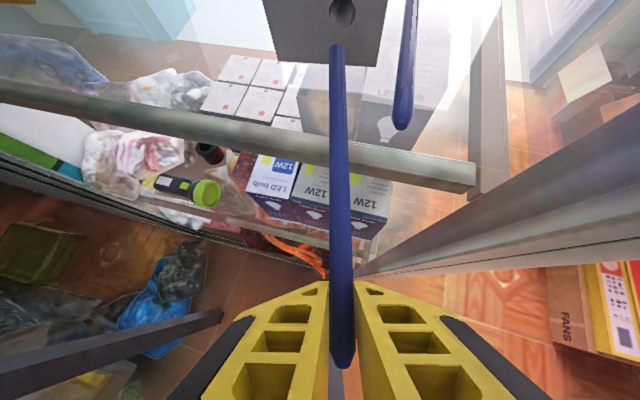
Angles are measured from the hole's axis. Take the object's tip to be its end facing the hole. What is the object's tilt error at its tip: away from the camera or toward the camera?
The tip is off by 9.0° toward the camera.
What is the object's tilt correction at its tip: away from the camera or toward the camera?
The tip needs 9.0° away from the camera.
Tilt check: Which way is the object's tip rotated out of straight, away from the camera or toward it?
The tip is rotated 9.0° toward the camera.
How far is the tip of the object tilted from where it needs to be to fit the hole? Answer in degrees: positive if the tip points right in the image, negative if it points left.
-12.3°
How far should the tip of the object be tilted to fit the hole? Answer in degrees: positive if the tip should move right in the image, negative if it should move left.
+12.3°
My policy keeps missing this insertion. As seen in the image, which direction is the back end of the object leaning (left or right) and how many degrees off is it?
Right, 12.3 degrees
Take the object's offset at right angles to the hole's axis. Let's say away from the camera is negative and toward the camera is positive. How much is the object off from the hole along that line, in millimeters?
-4.9 mm
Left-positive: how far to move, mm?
1.7 mm
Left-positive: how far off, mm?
-1.7 mm
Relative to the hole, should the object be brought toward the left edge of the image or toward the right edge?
It should be brought toward the left edge.
